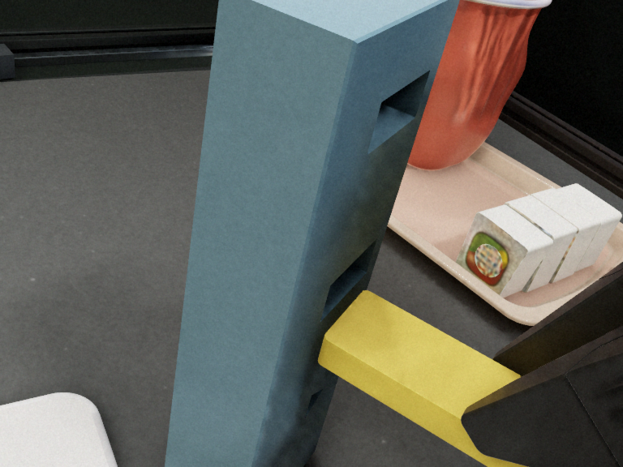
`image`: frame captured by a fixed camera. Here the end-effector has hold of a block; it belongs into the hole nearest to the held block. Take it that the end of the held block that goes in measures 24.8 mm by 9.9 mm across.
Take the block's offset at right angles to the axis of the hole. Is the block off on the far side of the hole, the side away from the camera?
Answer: Yes
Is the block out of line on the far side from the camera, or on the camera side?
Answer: On the far side from the camera, 4.8 mm.
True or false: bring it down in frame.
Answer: False
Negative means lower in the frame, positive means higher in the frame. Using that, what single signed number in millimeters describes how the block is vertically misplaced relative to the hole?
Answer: -12.0 mm
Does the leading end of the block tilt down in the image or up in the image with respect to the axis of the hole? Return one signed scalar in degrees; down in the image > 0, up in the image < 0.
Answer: -1
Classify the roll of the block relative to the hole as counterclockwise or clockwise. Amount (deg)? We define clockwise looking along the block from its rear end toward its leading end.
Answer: 2° counterclockwise
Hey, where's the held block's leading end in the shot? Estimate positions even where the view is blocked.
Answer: (340, 323)
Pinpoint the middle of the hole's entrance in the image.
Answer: (349, 278)
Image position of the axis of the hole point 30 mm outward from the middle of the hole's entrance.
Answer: (449, 331)
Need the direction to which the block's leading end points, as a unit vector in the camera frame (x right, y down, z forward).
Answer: [-0.83, -0.45, 0.32]
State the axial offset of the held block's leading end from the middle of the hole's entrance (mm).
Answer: 2.4
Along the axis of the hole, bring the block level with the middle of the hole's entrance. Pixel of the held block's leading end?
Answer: (332, 319)
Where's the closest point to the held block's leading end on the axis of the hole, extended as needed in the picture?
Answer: (357, 282)
